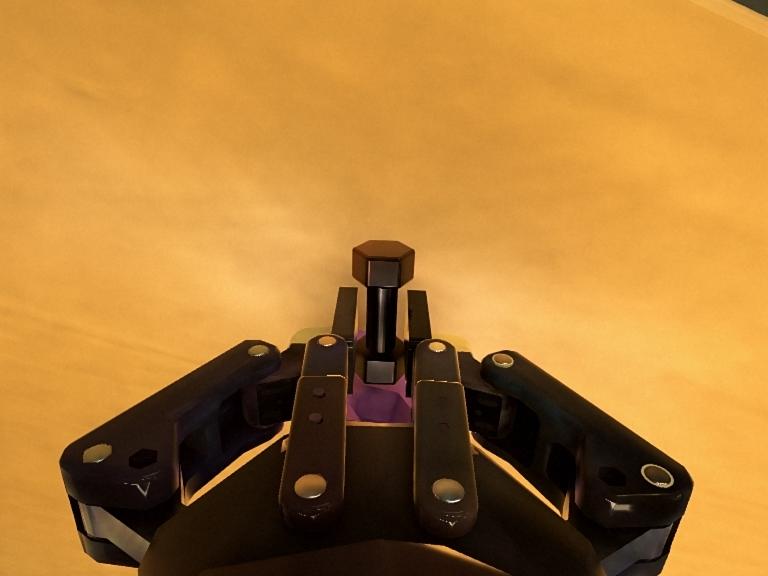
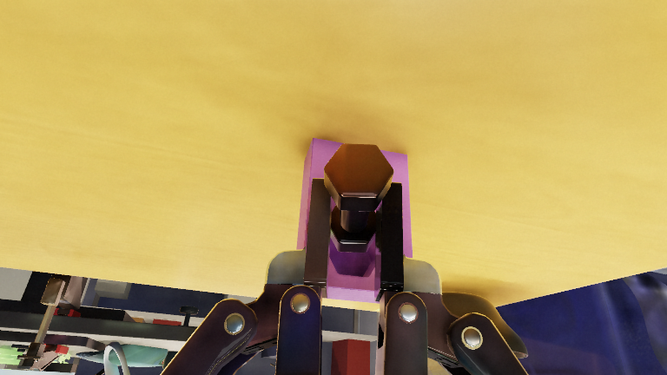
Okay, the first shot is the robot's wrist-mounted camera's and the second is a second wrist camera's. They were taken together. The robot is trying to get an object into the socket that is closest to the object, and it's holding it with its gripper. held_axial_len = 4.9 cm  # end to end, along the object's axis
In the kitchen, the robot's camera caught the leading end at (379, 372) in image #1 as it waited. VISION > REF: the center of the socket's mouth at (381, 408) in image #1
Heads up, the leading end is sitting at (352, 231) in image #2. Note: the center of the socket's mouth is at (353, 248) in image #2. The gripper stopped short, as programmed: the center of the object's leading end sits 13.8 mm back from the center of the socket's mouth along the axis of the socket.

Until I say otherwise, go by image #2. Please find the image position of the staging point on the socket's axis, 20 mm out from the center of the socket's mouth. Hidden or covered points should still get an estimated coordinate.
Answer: (368, 233)

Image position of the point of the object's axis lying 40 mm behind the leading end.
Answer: (357, 183)

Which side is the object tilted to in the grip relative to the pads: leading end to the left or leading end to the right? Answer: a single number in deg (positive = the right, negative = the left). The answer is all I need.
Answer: +1

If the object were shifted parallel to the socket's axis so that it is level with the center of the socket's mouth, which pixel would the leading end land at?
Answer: (343, 242)

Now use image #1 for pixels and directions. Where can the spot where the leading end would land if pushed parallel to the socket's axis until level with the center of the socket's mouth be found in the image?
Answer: (369, 401)

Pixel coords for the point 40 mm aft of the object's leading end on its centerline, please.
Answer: (382, 273)

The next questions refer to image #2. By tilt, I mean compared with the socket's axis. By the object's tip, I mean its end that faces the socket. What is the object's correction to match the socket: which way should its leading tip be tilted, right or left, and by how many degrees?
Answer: Left, 14 degrees

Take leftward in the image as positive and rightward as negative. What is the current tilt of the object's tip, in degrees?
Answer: -14°

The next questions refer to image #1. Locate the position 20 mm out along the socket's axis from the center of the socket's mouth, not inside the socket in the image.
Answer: (397, 365)

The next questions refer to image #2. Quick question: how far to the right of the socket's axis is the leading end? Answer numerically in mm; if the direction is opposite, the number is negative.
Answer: -4.8

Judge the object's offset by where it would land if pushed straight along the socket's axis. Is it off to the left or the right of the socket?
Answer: left

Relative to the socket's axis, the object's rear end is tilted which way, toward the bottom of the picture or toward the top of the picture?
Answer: Up

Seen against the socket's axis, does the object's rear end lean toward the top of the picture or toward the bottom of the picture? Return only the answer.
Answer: Up

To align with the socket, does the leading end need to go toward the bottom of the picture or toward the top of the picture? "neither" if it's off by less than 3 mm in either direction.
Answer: neither

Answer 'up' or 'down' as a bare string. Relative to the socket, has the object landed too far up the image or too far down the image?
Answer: up

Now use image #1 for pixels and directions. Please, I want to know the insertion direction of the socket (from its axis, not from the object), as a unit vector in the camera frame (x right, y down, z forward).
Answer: [-0.28, 0.87, 0.41]
